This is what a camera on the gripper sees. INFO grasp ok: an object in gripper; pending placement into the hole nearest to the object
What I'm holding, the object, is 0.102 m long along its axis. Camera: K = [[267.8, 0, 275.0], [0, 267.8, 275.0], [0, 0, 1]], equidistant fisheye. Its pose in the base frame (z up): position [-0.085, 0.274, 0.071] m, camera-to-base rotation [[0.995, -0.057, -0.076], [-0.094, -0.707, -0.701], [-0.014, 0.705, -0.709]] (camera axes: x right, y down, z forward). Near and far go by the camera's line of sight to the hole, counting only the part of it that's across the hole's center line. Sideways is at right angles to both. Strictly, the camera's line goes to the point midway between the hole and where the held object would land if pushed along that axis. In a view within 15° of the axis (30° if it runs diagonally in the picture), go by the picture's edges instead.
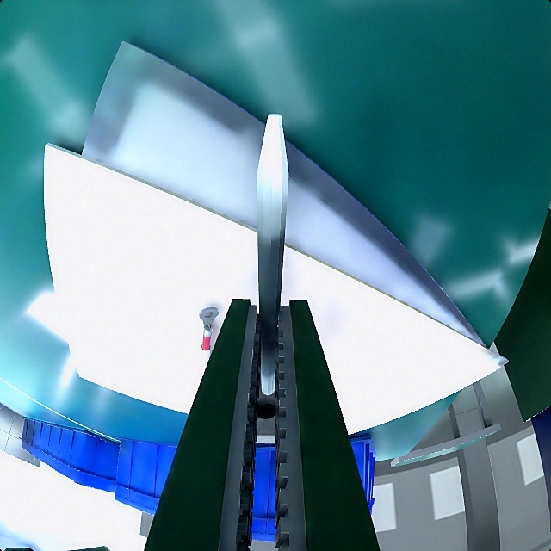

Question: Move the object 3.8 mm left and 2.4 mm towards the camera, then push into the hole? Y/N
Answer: No. Swing the object's tail end 7° left, pivoting on its leading end. Then make that move, and slide it straight in.
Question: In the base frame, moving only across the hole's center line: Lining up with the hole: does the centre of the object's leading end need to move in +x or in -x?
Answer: -x
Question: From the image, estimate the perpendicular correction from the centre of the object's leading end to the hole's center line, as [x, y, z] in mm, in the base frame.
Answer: [-2.7, 0.0, 3.6]
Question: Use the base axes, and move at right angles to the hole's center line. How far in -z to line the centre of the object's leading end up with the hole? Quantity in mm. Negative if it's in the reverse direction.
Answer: -3.6
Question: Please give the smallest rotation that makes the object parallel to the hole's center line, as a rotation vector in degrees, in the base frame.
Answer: [1, 0, 7]
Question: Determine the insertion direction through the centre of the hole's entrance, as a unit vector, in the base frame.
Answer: [0.00, -1.00, 0.00]
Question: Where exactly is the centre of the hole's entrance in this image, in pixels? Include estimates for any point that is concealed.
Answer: (265, 408)
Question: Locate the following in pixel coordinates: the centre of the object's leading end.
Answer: (267, 390)
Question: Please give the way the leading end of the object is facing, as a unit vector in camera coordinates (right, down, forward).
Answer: [-0.03, 0.72, 0.69]
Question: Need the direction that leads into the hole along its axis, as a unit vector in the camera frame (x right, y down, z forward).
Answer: [0.09, 0.71, 0.70]
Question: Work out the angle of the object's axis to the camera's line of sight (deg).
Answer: 21
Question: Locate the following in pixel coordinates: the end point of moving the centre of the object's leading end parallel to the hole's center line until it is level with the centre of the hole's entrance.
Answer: (271, 400)
